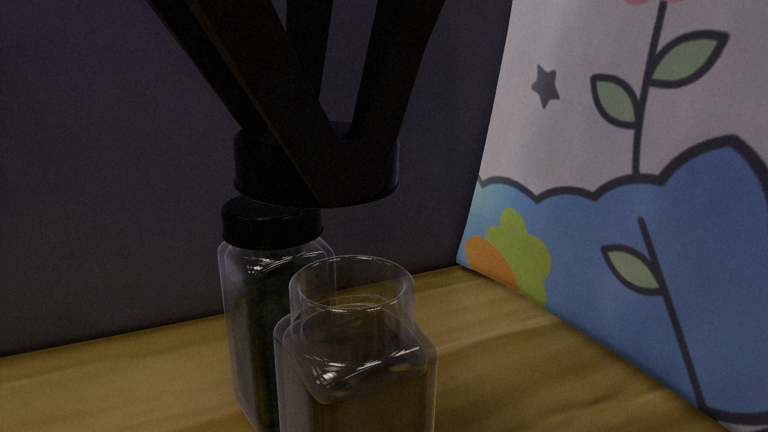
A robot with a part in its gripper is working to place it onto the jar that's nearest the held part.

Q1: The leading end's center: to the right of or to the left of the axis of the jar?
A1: left

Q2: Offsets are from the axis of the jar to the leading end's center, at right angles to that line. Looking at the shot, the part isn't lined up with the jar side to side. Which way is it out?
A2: Left

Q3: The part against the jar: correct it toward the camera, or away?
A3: away

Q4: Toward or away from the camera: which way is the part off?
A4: Toward the camera

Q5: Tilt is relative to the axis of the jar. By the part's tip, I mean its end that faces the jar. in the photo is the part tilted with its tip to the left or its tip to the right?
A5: left

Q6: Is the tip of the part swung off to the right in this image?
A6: No.

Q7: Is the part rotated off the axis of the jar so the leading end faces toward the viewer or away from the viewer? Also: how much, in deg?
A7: away, 0.6°

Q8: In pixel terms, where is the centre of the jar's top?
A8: (352, 279)

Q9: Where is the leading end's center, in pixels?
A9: (318, 182)

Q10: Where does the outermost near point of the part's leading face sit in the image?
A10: (315, 209)

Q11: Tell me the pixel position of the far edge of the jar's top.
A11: (349, 253)

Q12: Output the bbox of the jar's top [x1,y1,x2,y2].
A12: [289, 253, 414, 311]

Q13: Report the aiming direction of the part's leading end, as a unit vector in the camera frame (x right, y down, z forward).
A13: [-0.04, 0.94, 0.34]

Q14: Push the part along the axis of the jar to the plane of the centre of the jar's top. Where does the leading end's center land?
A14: (321, 287)
